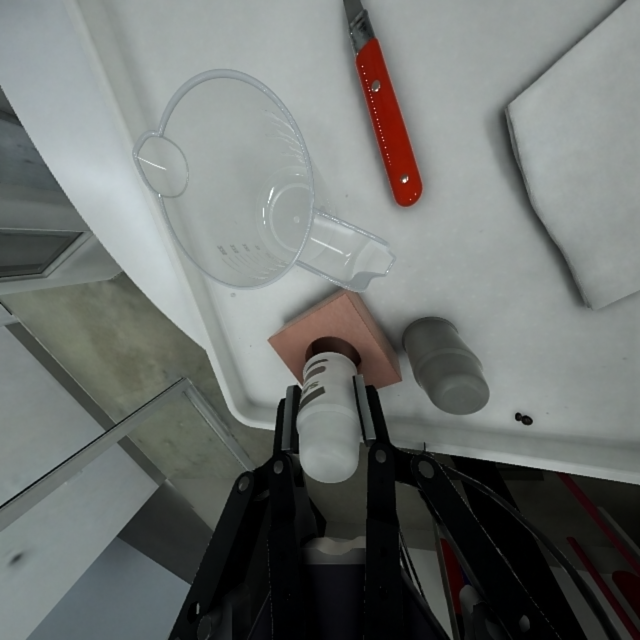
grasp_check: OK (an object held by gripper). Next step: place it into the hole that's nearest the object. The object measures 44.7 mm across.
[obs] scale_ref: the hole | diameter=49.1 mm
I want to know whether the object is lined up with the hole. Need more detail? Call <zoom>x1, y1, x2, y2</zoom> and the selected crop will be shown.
<zoom>250, 290, 440, 480</zoom>
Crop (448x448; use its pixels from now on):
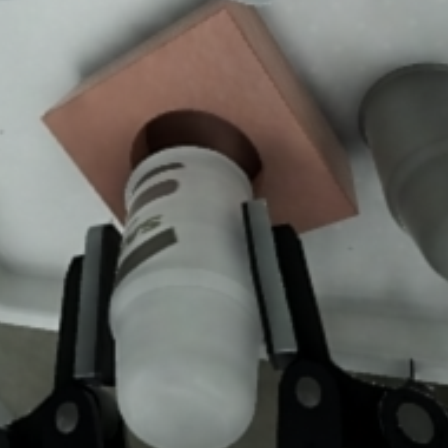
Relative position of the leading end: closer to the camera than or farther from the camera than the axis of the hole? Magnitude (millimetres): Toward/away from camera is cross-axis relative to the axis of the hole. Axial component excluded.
Farther, 6.9 mm
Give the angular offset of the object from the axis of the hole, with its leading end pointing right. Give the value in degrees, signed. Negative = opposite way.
-12
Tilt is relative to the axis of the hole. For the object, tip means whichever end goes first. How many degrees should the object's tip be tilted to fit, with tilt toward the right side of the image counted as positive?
12°
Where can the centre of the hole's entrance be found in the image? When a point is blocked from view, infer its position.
[194, 170]
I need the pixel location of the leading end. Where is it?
[188, 197]
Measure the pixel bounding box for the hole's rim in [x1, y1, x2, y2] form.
[130, 109, 263, 225]
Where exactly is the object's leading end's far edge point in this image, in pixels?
[172, 243]
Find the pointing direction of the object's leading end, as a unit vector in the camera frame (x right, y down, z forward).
[0.06, -0.39, 0.92]
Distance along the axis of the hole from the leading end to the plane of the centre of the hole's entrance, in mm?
6.7 mm
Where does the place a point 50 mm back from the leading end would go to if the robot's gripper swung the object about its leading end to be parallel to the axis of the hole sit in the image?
[145, 320]
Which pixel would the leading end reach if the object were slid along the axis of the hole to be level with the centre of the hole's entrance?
[192, 186]
